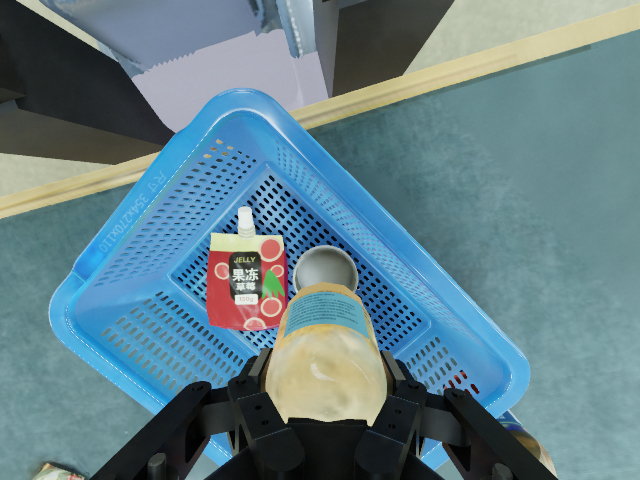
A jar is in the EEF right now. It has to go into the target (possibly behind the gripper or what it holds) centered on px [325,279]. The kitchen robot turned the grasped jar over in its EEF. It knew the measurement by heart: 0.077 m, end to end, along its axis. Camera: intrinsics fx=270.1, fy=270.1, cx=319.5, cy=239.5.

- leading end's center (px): (325, 318)
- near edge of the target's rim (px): (325, 249)
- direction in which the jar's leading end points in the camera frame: [0.02, -0.32, 0.95]
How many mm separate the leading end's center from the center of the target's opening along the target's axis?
Hard to tell at this size: probably 62 to 92 mm. A closer look would settle it.
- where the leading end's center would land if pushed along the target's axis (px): (325, 282)
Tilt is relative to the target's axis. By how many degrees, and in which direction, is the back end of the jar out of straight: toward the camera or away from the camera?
8°, away from the camera
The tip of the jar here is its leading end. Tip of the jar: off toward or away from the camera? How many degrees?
Toward, 8°
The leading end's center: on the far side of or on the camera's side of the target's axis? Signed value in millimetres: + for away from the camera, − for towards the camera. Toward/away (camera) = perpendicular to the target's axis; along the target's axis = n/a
4
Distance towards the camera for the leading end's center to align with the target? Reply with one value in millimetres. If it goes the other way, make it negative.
4
